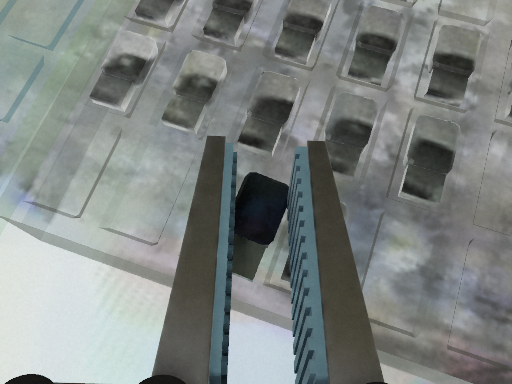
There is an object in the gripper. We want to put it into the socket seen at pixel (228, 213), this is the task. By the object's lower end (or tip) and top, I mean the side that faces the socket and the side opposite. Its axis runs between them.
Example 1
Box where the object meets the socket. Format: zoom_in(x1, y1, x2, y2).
zoom_in(110, 90, 390, 370)
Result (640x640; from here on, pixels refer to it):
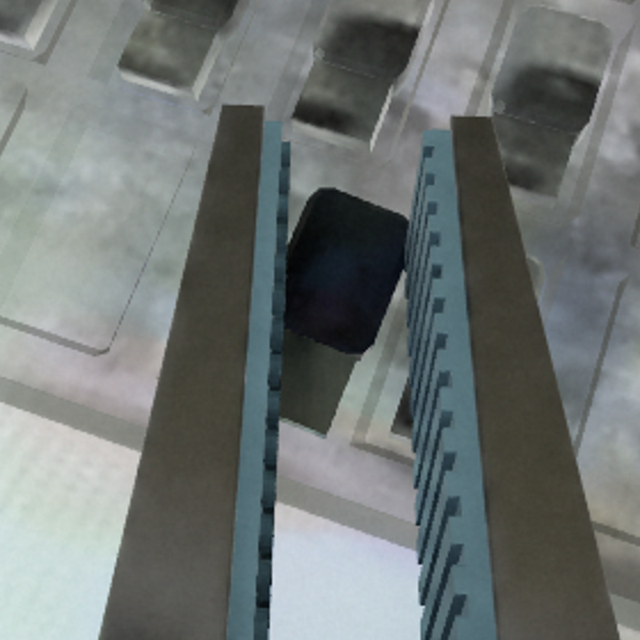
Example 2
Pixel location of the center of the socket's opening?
(270, 283)
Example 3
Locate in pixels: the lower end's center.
(324, 316)
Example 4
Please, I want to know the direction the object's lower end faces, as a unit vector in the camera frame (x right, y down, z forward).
[-0.03, 0.29, 0.96]
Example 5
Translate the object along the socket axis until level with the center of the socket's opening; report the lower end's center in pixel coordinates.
(326, 332)
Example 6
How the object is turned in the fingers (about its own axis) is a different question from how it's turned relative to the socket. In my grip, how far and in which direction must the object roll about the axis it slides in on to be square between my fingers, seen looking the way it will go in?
20° counterclockwise
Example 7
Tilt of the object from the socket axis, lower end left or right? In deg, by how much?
left, 3°
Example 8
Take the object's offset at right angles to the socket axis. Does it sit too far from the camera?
No.
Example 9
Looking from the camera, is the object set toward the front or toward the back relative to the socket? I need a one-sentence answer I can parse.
It is set toward the front.
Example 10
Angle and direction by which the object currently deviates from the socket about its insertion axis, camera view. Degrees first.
2° clockwise
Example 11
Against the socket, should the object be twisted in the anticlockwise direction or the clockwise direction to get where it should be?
anticlockwise
